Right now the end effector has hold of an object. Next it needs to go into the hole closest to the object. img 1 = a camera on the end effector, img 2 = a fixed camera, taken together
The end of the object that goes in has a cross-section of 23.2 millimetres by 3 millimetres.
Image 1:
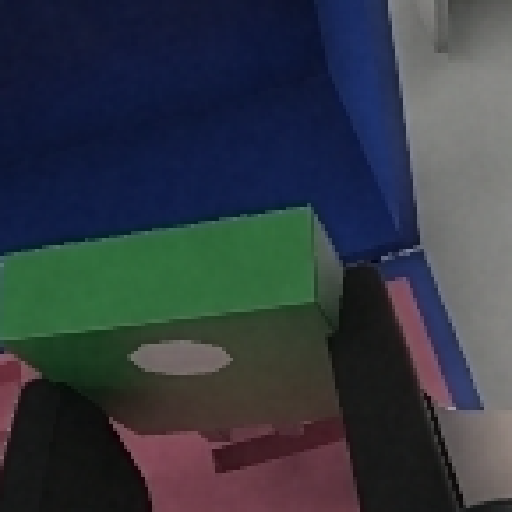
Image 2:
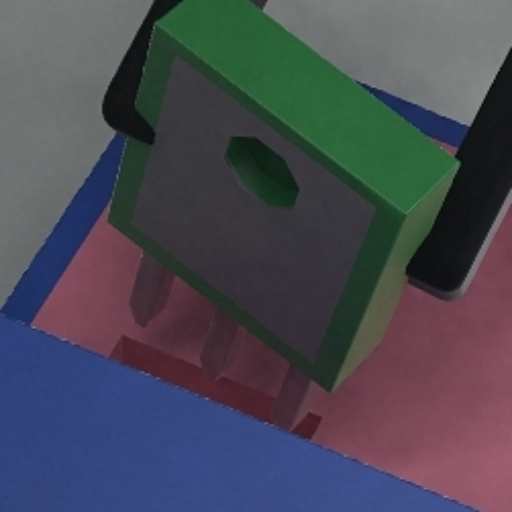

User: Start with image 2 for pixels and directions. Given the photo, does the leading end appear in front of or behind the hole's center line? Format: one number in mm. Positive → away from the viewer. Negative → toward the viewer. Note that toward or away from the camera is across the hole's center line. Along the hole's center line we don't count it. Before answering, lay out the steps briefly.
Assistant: Image 2: leading end at (211, 376), hole at (214, 389)
Image 1: leading end at (298, 431), hole at (298, 439)
Let g be the gap along the axis, d the offset away from image 2's camera, and s the offset to the right in image 2
s ≈ -0.3 mm
In image 2 it looks 1.5 mm out along the axis: 0.49 g + 0.87 d = 1.5
In image 1 it looks 1.0 mm out along the axis: 0.38 g - 0.87 d - 0.32 s = 1.0
Solving: g = 2.8 mm, d = 0.2 mm
So: 0.2
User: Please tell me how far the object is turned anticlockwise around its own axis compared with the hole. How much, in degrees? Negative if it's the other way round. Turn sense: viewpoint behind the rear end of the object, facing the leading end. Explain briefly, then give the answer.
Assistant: Across its leading end, its midline runs from (136, 318) to (287, 435)
Matched to the hole, that would run from (123, 333) to (299, 419)
So it's rolled about 13° clockwise
So: -13
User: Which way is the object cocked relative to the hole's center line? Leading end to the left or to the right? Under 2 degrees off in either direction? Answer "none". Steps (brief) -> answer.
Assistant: Leading end at (211, 376)
50 mm back along its center line: (301, 117)
If it were straight, that would be at (216, 117)
The difference has a component of 85.1 px to the right
At about 10.77 px/mm, that's 85.1 / 10.77 = 7.9 mm
Its rear end leans asin(7.9 / 50) = 9° that way, so its leading end points to the left
So: left
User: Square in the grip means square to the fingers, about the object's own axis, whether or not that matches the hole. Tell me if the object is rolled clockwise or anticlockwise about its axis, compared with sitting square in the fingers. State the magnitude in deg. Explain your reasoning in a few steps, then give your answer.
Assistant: Across its leading end, its midline runs from (136, 318) to (287, 435)
Square in the fingers, that would run from (124, 332) to (298, 420)
So it's rolled about 13° clockwise
So: clockwise, 13 degrees
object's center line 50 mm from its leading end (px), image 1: (161, 294)
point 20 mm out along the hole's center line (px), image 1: (276, 381)
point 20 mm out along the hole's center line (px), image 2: (215, 298)
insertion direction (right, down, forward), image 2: [-0.21, 0.52, 0.83]
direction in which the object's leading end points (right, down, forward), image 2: [-0.36, 0.52, 0.77]
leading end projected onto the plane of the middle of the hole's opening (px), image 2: (211, 388)
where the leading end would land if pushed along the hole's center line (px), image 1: (301, 438)
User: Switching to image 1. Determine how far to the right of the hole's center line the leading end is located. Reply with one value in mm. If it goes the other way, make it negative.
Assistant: 0.3
